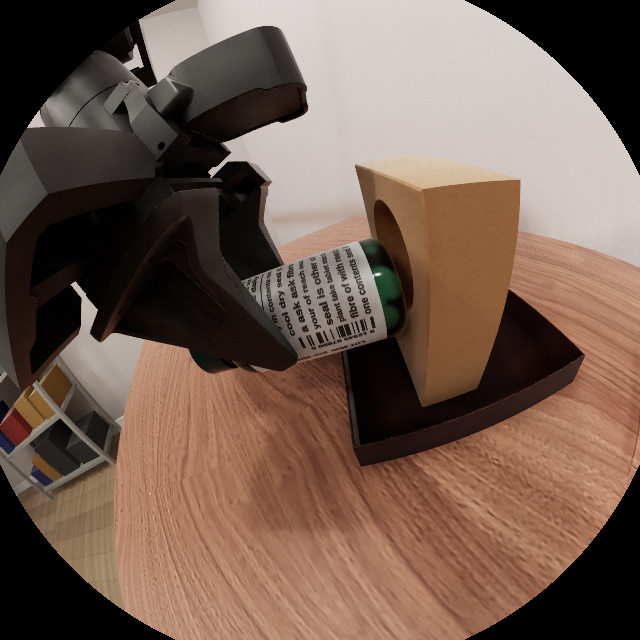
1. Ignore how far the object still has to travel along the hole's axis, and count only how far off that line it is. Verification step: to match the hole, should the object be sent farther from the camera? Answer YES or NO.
NO

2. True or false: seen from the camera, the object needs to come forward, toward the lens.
True

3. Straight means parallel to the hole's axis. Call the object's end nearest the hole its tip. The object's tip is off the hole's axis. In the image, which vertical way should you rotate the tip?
Down

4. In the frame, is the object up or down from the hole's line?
It's down from the line in the frame.

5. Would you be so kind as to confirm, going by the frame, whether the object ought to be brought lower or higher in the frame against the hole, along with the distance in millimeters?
Higher, 12.8 mm
